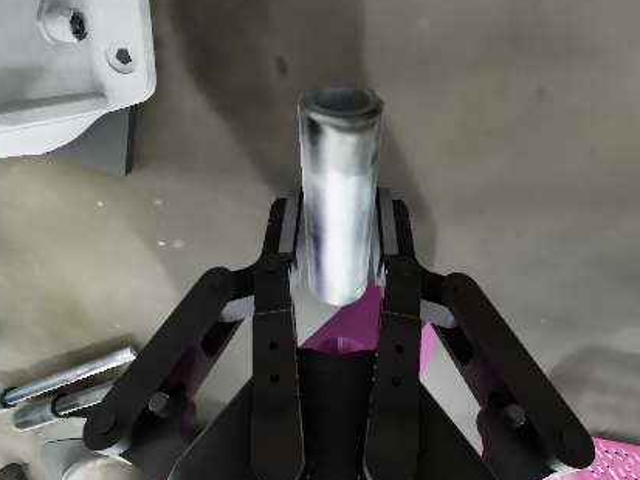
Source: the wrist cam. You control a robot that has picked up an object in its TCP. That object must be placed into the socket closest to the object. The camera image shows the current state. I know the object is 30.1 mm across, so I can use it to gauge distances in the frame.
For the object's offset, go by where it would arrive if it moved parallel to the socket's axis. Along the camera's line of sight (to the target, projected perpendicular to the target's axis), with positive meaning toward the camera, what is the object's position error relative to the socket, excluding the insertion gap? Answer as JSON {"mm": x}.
{"mm": -13.7}
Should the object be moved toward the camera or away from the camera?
toward the camera
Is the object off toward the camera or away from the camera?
away from the camera
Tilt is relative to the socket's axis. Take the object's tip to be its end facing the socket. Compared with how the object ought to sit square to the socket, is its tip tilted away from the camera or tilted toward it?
Away from the camera
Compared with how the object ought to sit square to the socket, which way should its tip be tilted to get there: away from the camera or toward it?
Toward it
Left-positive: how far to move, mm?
-3.4 mm
